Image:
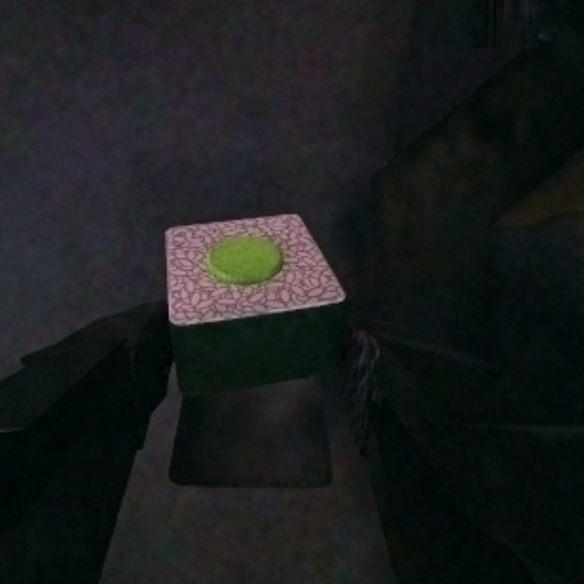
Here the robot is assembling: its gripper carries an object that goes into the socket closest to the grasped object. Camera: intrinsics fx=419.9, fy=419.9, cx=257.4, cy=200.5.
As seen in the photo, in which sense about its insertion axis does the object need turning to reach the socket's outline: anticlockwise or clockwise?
clockwise
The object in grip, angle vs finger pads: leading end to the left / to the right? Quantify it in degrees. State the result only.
Right, 0.2°
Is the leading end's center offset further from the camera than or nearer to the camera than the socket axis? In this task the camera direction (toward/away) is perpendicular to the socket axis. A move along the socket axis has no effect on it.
Further
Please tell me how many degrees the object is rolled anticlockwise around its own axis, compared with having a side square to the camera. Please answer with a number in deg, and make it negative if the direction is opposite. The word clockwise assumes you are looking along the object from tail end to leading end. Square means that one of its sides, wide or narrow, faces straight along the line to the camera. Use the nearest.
10.0
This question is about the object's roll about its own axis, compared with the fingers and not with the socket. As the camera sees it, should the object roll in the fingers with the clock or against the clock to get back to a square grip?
with the clock
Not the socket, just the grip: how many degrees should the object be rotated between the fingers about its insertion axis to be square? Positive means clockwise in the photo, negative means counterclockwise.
12.3°
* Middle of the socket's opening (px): (252, 408)
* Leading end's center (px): (248, 325)
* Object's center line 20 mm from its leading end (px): (246, 263)
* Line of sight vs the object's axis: 45.7°
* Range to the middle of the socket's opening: 13.4 cm
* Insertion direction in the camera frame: [0.02, 0.88, 0.48]
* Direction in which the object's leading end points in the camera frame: [0.01, 0.89, 0.47]
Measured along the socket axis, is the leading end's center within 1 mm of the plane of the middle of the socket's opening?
No
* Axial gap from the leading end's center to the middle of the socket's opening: 29 mm
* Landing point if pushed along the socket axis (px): (251, 398)
